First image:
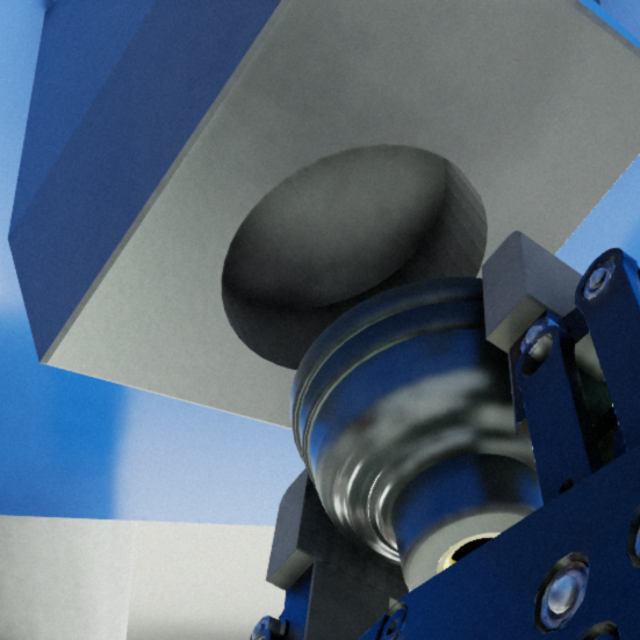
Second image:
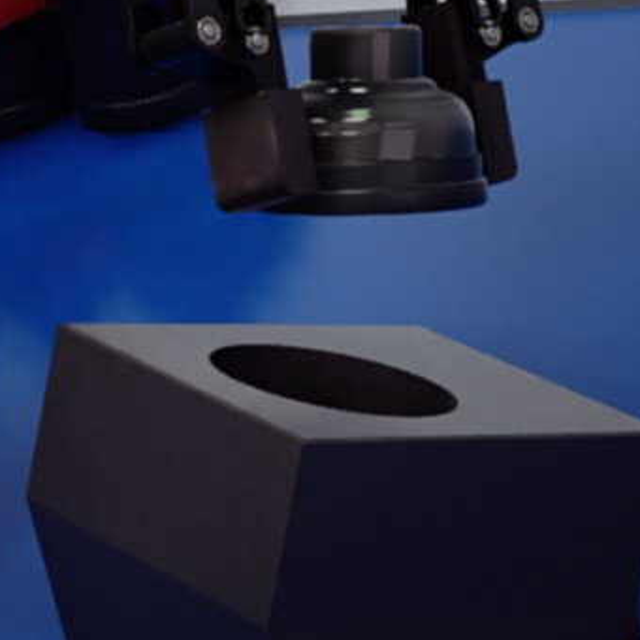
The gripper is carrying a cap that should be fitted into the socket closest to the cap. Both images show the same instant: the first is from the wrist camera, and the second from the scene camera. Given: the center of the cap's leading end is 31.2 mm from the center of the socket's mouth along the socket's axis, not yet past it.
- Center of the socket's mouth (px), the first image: (360, 266)
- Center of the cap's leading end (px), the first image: (438, 393)
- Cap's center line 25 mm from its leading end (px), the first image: (473, 525)
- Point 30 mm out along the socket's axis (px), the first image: (433, 391)
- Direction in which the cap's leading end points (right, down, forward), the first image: [-0.22, -0.65, 0.73]
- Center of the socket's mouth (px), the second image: (333, 379)
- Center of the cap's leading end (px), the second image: (369, 206)
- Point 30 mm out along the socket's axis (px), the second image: (366, 214)
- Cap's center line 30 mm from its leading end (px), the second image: (365, 34)
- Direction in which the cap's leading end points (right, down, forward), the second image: [0.02, 1.00, 0.06]
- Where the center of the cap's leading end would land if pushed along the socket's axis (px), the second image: (335, 379)
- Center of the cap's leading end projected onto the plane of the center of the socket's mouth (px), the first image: (361, 262)
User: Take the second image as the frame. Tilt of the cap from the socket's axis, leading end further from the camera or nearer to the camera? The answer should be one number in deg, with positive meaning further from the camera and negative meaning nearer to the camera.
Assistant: -5.6
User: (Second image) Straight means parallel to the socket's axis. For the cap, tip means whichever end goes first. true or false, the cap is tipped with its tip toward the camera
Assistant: true
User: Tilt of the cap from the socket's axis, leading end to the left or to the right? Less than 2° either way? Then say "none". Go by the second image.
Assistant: Right
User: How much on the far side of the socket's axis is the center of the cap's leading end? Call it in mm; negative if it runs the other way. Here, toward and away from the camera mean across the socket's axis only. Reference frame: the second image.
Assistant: 0.7
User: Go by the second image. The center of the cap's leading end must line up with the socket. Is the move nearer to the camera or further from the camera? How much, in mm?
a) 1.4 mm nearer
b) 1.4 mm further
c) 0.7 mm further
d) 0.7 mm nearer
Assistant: d
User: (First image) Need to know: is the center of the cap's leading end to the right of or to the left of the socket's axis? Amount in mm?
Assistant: Right, 0.5 mm
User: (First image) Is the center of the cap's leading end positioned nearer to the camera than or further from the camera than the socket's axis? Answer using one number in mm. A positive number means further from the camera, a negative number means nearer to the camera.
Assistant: -0.6
